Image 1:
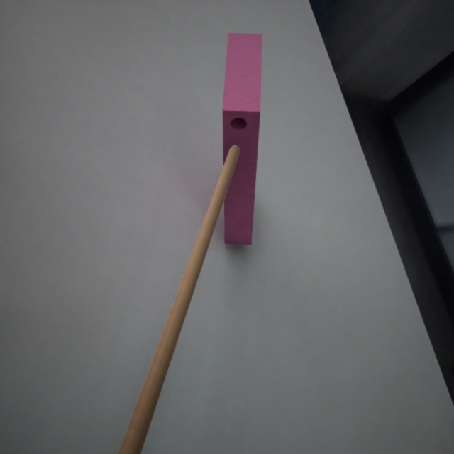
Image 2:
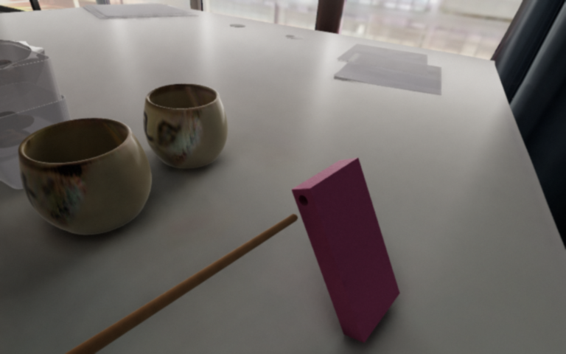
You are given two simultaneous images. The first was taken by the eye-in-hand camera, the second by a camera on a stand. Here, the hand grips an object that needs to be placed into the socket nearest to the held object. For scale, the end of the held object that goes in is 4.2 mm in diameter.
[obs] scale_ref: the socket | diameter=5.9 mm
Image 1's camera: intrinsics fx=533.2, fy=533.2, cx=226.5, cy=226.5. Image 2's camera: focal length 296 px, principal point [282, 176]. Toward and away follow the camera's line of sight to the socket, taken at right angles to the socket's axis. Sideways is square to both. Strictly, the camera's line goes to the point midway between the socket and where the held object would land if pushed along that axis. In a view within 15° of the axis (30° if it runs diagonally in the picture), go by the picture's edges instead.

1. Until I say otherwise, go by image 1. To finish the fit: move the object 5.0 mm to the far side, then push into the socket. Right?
Not yet. That move goes the wrong way. Tilt the object's rear end 13° right and 4° to the near side, pivoting on its leading end. Shift the object 5.0 mm to the near side. Then slide it straight in.
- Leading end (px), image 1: [236, 147]
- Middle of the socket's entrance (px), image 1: [238, 123]
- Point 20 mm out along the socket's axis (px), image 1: [236, 166]
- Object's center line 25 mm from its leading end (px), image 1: [216, 203]
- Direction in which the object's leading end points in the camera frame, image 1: [0.27, -0.84, 0.48]
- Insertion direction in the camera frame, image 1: [0.05, -0.84, 0.55]
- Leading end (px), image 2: [296, 215]
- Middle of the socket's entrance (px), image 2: [303, 200]
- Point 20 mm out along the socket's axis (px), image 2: [274, 219]
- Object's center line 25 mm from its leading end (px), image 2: [253, 243]
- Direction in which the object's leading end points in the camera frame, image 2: [0.80, -0.44, 0.41]
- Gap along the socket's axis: 6.7 mm
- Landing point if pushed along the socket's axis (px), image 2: [305, 209]
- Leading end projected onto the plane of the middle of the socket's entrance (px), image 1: [236, 133]
